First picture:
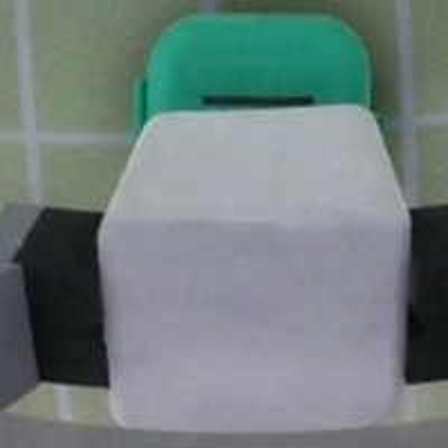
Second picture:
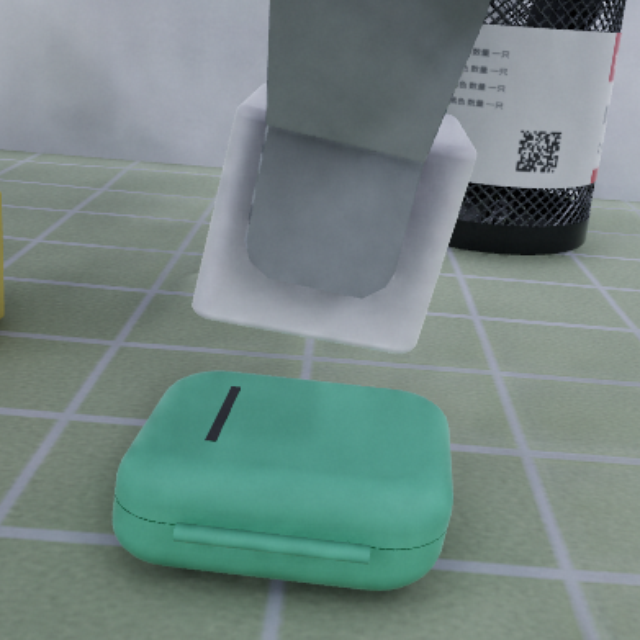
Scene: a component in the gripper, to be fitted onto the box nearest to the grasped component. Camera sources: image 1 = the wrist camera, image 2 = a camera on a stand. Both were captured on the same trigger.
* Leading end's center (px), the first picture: (259, 208)
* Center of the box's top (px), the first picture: (257, 168)
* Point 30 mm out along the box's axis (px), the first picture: (265, 229)
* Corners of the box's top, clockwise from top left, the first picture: (156, 40), (361, 40), (353, 279), (156, 280)
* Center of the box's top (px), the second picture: (299, 419)
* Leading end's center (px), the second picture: (309, 300)
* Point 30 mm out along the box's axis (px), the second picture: (313, 243)
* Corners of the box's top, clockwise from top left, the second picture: (187, 361), (438, 388), (444, 494), (126, 459)
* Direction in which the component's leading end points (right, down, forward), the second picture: [-0.18, 0.94, 0.29]
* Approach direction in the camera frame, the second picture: [-0.09, 0.96, 0.28]
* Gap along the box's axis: 20.9 mm
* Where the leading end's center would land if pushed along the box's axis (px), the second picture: (300, 420)
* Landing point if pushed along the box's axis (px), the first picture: (255, 169)
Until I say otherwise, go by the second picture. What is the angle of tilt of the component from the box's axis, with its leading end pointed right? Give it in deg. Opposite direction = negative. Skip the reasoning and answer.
-5
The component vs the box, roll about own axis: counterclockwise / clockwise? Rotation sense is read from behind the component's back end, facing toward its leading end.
Counterclockwise
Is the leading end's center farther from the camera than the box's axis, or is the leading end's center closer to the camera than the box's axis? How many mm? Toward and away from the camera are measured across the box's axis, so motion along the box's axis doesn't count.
0.4 mm closer
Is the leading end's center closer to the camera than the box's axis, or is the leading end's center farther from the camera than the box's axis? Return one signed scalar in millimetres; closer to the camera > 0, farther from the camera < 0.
0.4
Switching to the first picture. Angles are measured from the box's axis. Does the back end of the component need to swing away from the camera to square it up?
No
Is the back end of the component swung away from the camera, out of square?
Yes
